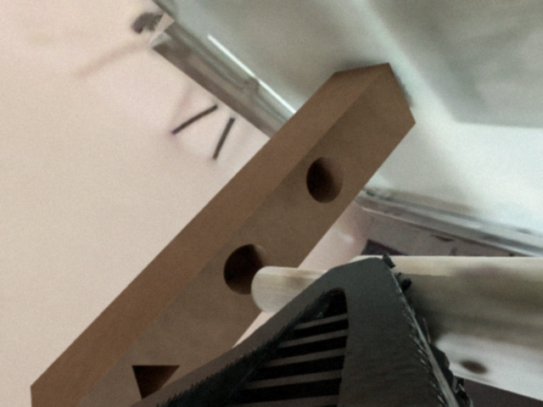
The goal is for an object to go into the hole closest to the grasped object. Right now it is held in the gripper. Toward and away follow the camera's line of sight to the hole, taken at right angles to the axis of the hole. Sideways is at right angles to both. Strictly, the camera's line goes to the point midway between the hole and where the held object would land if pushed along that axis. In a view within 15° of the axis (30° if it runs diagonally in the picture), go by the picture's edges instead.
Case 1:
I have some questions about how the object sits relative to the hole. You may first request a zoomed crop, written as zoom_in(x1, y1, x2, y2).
zoom_in(160, 220, 310, 370)
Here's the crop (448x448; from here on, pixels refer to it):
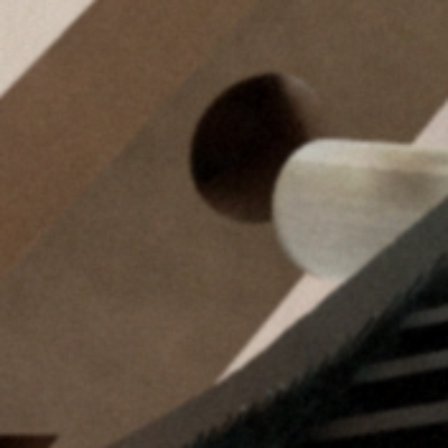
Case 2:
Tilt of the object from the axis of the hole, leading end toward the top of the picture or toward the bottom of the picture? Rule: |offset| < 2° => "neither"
Down
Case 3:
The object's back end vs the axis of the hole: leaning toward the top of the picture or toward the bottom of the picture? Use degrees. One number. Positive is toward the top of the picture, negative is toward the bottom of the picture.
14
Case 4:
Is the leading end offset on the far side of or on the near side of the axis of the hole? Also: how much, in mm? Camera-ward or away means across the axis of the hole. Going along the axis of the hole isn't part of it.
Near side, 6.4 mm
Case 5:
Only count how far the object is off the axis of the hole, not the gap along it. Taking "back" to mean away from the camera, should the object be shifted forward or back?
back
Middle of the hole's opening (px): (262,149)
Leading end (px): (328,208)
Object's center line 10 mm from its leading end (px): (380,215)
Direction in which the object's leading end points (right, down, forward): [-0.59, 0.10, 0.80]
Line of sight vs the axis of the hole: 36°
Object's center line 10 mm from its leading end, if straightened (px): (376,238)
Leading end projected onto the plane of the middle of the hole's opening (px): (222,142)
